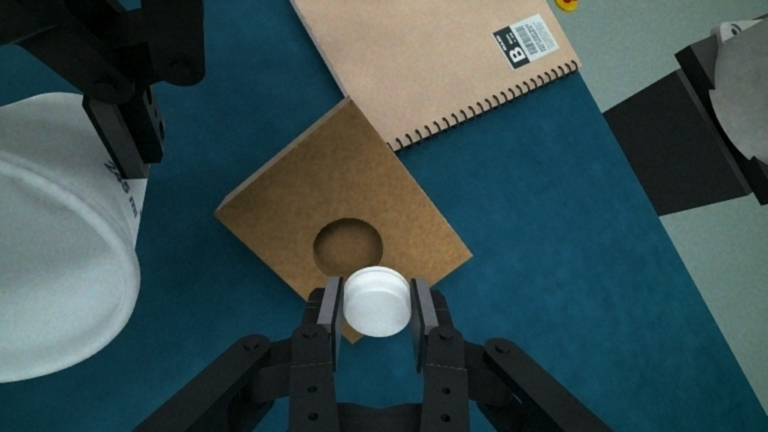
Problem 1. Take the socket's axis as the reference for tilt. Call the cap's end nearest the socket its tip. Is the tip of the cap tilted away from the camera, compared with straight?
No

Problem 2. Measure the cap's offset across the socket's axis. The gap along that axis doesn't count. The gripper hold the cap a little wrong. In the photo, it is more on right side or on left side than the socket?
Right side

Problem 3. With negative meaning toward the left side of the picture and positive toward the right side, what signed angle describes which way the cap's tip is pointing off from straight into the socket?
+8°

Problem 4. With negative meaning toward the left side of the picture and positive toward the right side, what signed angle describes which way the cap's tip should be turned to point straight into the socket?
-8°

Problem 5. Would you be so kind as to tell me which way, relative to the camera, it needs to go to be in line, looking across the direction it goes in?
Toward the camera

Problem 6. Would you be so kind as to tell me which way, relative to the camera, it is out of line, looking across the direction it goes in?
Away from the camera

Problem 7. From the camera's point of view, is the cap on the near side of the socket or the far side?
The far side.
